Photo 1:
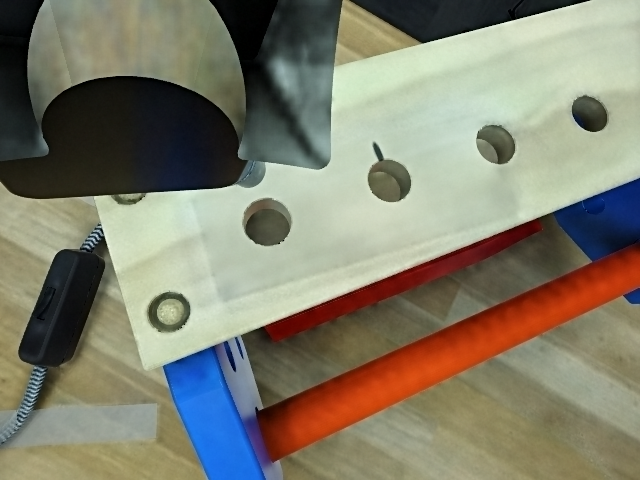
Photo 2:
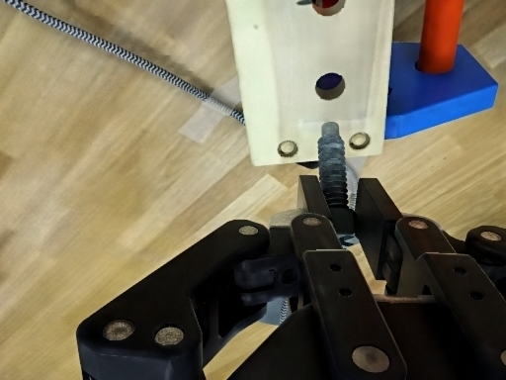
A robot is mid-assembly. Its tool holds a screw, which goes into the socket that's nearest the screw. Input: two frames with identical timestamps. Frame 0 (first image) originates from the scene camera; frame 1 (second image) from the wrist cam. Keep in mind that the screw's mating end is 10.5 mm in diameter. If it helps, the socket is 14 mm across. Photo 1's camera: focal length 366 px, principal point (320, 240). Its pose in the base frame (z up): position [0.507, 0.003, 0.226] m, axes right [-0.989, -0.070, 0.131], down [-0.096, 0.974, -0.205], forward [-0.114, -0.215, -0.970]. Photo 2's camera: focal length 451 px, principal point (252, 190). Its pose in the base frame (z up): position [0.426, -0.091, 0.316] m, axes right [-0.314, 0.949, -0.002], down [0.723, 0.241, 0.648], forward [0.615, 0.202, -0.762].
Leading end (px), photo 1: (250, 171)
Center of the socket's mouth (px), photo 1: (267, 221)
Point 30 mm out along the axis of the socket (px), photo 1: (266, 186)
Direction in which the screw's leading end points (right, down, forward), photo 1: [0.29, 0.12, 0.95]
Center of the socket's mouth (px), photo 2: (330, 87)
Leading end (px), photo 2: (329, 125)
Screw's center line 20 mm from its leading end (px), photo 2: (332, 167)
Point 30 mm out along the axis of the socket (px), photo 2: (339, 120)
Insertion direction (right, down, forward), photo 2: [0.00, -0.65, 0.76]
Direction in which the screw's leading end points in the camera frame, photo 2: [0.03, -0.91, 0.42]
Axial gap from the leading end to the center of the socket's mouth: 30 mm
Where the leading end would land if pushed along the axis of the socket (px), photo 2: (321, 91)
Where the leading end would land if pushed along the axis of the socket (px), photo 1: (256, 211)
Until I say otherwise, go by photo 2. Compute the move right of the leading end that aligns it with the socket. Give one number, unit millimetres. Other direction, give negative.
+4
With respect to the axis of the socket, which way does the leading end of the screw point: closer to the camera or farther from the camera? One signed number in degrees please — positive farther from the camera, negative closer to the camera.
-23
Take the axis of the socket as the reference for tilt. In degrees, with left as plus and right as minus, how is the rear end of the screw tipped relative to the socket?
+9°
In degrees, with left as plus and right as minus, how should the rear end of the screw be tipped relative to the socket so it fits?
-9°
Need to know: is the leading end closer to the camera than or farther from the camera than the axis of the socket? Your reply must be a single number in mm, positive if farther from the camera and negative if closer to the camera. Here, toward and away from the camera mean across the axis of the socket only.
+1
